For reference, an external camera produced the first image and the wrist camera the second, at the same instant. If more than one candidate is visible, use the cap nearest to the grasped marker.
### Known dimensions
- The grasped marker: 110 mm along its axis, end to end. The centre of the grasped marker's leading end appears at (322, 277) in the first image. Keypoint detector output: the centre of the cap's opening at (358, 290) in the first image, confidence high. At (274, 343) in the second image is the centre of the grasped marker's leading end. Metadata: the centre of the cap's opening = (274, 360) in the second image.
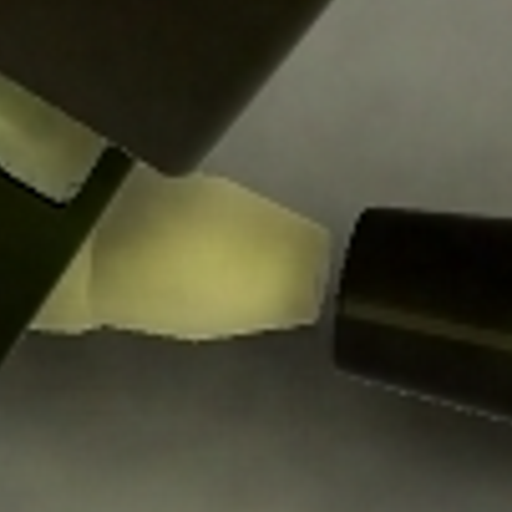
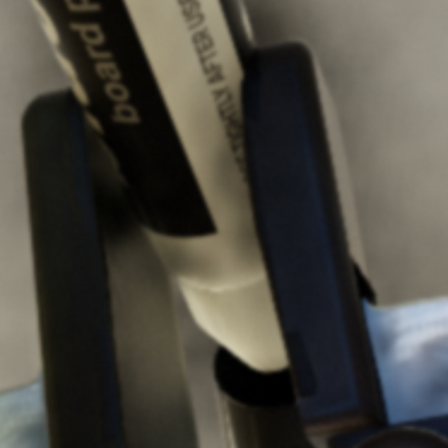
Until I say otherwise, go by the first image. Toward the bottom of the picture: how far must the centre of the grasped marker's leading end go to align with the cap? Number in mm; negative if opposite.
0.6
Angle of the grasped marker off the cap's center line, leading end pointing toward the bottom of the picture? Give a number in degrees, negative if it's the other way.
-0.8
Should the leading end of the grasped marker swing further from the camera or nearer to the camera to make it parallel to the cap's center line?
nearer
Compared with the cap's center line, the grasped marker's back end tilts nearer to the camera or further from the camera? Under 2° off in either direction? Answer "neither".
nearer
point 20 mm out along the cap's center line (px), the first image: (142, 251)
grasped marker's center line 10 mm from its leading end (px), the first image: (211, 258)
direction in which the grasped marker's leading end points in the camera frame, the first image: [0.98, 0.15, -0.09]
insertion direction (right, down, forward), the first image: [0.97, 0.15, -0.18]
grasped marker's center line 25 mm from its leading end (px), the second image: (217, 197)
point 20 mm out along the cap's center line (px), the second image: (245, 242)
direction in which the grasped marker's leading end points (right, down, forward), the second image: [0.17, 0.73, 0.66]
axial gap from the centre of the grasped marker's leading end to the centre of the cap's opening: 3.4 mm
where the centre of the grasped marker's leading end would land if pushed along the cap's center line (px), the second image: (279, 361)
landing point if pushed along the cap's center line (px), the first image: (360, 283)
